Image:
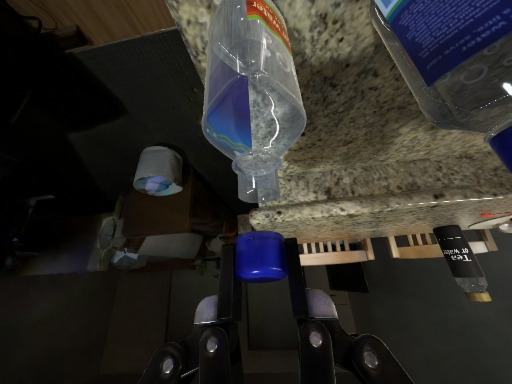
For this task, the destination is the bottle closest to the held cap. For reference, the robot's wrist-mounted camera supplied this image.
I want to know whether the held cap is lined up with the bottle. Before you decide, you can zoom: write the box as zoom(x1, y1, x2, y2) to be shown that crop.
zoom(190, 130, 330, 270)
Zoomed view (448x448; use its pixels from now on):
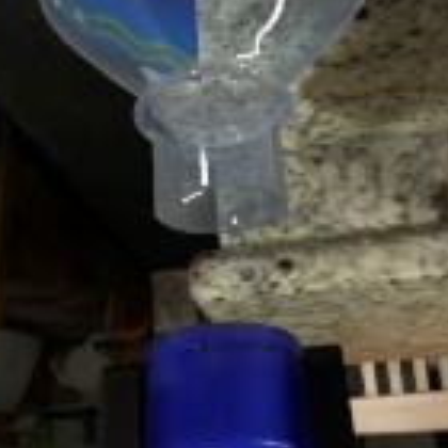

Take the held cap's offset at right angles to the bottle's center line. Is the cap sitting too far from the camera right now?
Yes

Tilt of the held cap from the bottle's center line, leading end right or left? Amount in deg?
1° right

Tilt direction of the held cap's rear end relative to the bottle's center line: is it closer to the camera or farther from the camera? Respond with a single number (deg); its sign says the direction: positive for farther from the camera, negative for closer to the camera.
-12
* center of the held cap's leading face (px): (223,352)
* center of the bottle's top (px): (221,210)
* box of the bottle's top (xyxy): [155, 182, 288, 233]
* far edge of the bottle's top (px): (223,233)
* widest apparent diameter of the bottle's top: 134 px
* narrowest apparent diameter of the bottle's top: 50 px
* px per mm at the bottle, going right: 5.3
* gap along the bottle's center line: 2.40 cm
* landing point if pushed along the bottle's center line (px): (215,236)
